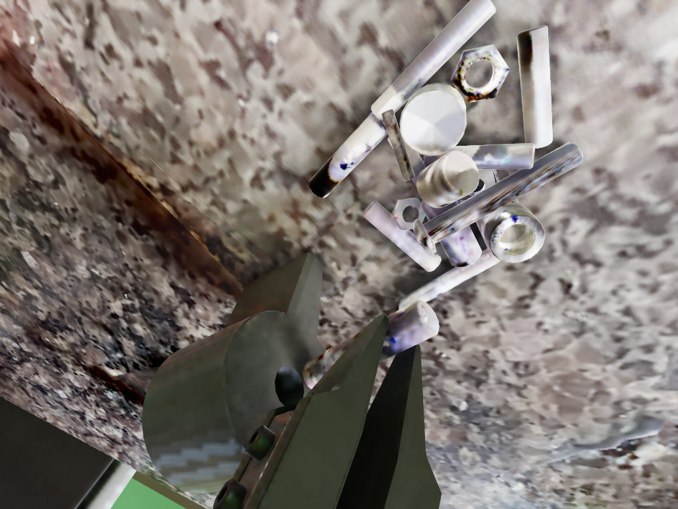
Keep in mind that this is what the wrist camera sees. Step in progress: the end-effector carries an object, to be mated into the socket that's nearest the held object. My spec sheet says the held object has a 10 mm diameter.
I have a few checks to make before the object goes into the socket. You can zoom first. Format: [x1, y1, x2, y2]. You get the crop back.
[250, 330, 360, 440]
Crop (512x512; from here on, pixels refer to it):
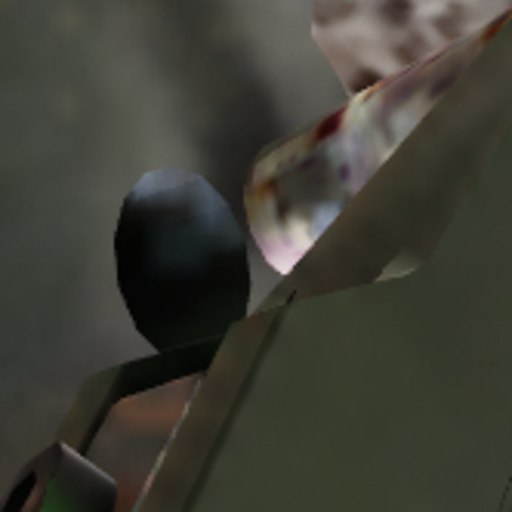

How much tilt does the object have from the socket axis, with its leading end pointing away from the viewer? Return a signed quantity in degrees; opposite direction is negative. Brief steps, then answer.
If it were straight, the object would be seen about 51° from end-on
It's seen about 46° from end-on
Its rear end leans 51 - 46 = 5° toward the viewer, so its leading end points away from the viewer
=> +5

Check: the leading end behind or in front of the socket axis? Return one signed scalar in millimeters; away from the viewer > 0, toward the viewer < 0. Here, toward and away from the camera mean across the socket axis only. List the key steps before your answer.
Leading end at (293, 216), socket at (184, 264)
Gap along the axis ≈ 1.6 mm
Pushed straight in, it lands at (275, 222)
Its miss has a component of 98.5 px away from the viewer
Scale that way ≈ 10.11 px/mm
Offset = 98.5 / 10.11 = 9.7 mm
=> +9.7

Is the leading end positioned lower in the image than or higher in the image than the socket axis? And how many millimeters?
0.8 mm higher

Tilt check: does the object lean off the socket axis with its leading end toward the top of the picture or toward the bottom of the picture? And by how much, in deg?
7 degrees down

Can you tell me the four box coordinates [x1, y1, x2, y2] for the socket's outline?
[114, 166, 250, 365]

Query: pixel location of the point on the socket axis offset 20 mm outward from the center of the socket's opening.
(435, 185)

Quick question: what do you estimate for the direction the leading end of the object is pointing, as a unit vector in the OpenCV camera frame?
[-0.69, 0.51, 0.52]

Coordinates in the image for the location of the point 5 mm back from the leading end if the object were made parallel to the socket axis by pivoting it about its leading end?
(350, 198)
